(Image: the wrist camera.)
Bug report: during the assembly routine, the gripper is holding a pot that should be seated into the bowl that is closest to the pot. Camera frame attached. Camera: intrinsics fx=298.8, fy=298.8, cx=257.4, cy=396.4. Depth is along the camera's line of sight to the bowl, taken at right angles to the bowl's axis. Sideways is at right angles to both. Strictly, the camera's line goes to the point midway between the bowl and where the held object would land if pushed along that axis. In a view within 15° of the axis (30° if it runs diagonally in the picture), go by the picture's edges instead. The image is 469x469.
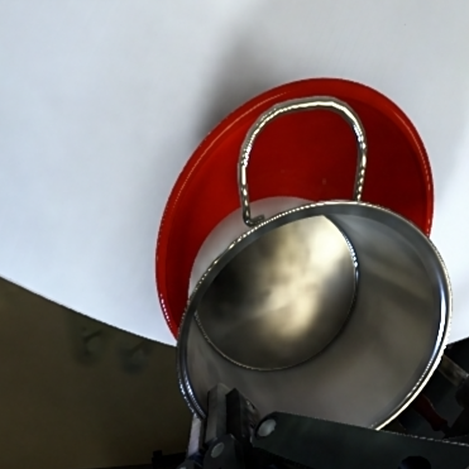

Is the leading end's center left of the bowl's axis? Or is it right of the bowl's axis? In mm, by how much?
Left, 16.1 mm
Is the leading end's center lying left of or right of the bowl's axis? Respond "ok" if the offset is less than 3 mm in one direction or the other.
Left
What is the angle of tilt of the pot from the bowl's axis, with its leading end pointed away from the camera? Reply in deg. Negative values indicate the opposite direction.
+12
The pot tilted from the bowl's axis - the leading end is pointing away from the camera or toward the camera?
Away
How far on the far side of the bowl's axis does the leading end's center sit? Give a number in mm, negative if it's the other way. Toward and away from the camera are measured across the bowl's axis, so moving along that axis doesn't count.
-14.4
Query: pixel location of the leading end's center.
(276, 299)
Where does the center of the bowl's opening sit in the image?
(303, 283)
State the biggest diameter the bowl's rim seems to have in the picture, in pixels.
307 px
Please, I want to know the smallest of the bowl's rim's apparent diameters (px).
239 px
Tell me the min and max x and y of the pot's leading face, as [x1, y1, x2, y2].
[189, 198, 358, 371]
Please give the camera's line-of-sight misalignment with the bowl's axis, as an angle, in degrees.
35°
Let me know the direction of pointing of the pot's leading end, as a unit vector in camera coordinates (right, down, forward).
[-0.16, -0.59, 0.79]
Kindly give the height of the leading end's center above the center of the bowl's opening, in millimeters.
14.6 mm
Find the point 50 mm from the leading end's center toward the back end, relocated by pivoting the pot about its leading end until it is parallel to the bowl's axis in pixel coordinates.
(317, 355)
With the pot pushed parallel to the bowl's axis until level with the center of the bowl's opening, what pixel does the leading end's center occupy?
(268, 286)
